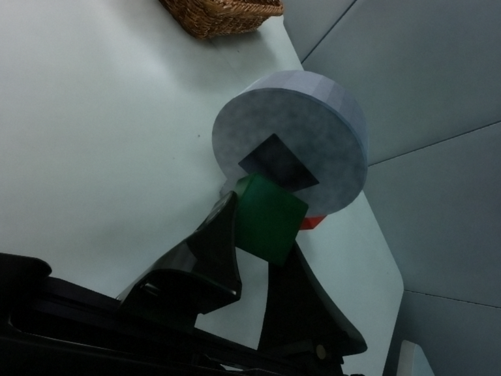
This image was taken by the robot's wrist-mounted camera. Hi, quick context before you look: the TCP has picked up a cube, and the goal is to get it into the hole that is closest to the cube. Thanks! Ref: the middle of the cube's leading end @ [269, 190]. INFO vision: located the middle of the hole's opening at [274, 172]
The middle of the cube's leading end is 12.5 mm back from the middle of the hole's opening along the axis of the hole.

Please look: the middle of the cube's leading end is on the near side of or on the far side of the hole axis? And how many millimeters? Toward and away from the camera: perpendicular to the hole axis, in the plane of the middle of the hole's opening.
9 mm to the far side
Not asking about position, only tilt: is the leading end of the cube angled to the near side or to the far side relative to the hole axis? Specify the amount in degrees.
22° to the near side
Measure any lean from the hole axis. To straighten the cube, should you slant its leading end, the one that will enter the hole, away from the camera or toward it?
away
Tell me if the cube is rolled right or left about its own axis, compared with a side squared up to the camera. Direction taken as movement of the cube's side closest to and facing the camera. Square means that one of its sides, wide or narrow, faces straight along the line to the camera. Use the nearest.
right
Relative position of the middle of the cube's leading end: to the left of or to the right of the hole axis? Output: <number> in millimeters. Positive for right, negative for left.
4
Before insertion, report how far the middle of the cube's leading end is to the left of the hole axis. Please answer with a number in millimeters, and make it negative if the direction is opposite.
-4
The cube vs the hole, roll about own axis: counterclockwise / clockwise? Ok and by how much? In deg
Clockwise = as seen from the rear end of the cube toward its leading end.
5° counterclockwise
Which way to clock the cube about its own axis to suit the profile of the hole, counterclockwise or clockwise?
clockwise
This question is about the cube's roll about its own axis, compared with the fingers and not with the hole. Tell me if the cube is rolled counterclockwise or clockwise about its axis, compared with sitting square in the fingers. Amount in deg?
7° counterclockwise
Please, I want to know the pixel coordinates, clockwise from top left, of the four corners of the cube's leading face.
[238, 179], [255, 170], [310, 205], [278, 202]
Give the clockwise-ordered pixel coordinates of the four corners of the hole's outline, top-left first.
[237, 163], [274, 132], [320, 183], [274, 198]
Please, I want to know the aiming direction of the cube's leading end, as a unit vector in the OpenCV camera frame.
[0.46, -0.87, 0.20]
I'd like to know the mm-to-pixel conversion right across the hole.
1.2
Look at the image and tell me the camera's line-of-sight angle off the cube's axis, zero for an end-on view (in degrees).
76
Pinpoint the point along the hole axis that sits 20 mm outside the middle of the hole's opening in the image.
[265, 189]
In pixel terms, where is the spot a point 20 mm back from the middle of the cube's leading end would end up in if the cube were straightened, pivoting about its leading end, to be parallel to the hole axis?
[260, 208]
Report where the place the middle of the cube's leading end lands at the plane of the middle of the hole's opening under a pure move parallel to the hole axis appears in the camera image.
[274, 180]
